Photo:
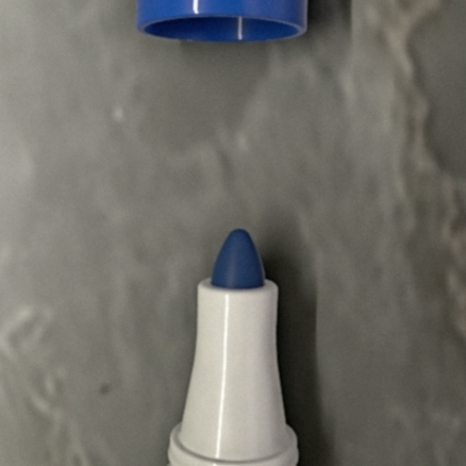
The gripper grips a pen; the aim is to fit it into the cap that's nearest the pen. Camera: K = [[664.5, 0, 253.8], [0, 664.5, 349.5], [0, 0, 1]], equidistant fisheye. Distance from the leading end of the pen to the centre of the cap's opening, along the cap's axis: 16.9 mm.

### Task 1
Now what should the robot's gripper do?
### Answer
It's lined up and straight, so slide it straight in.
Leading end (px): (239, 228)
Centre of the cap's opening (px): (221, 30)
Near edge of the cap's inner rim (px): (220, 16)
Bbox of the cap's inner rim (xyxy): [147, 17, 294, 40]
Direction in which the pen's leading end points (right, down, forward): [0.04, -0.95, -0.31]
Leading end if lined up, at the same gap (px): (218, 227)
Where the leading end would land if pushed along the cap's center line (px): (243, 30)
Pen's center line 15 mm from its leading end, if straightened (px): (237, 392)
